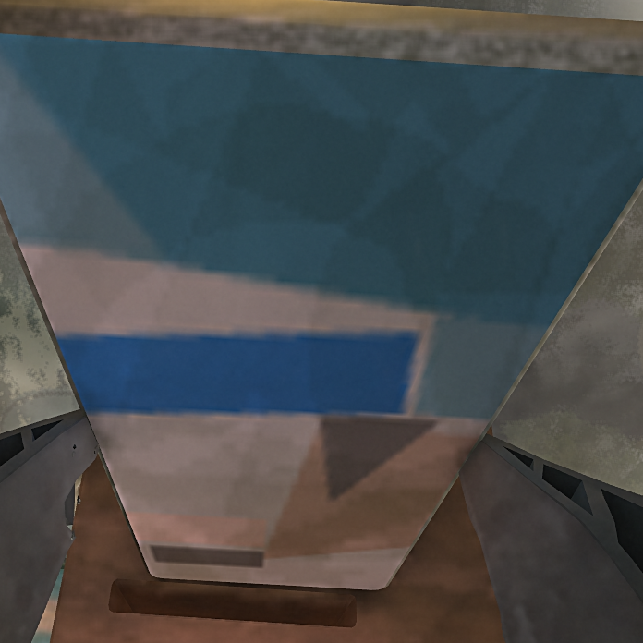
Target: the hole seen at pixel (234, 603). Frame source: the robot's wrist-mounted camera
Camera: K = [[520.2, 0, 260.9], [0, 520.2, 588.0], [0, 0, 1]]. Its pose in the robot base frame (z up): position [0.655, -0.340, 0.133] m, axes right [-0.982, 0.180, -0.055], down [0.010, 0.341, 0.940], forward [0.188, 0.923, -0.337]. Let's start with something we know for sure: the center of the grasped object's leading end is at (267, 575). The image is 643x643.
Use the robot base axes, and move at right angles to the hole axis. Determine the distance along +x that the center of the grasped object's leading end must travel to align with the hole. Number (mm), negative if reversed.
8.3
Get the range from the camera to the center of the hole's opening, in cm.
14.2 cm
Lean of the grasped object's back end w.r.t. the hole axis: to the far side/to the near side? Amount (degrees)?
far side, 3 degrees
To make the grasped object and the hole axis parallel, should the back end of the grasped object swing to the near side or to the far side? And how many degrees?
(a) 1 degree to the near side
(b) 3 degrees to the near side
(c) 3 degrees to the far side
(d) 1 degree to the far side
b
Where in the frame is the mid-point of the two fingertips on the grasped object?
(281, 428)
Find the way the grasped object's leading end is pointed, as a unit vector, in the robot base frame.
[0.21, 0.98, 0.06]
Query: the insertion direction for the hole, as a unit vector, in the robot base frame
[0.23, 0.97, 0.00]
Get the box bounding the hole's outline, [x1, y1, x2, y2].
[107, 578, 356, 628]
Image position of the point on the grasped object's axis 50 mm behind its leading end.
(279, 461)
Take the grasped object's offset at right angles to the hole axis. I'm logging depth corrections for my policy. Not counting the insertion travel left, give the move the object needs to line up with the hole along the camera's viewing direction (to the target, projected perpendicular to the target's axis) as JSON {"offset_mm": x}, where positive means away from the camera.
{"offset_mm": -7.7}
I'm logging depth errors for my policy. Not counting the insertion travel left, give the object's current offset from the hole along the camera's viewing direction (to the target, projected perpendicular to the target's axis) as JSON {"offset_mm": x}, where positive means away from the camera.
{"offset_mm": 7.7}
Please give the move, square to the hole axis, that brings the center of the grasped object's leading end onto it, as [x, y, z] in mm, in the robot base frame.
[8.3, -2.0, 7.4]
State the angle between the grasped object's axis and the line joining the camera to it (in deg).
25 degrees
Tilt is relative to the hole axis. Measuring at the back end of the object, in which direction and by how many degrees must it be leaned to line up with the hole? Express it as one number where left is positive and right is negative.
-2°
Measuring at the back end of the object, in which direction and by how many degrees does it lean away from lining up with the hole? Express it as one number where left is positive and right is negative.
+2°
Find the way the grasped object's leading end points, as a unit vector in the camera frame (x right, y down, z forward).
[-0.03, 0.39, 0.92]
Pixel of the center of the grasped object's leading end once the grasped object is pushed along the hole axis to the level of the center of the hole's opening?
(266, 579)
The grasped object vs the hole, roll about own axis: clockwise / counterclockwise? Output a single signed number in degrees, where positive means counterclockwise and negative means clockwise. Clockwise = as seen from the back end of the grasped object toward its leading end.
0
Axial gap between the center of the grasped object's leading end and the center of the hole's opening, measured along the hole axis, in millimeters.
3.6 mm
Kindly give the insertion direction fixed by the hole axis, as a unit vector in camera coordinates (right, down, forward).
[-0.05, 0.33, 0.94]
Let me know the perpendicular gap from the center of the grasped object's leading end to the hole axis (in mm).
11.3 mm
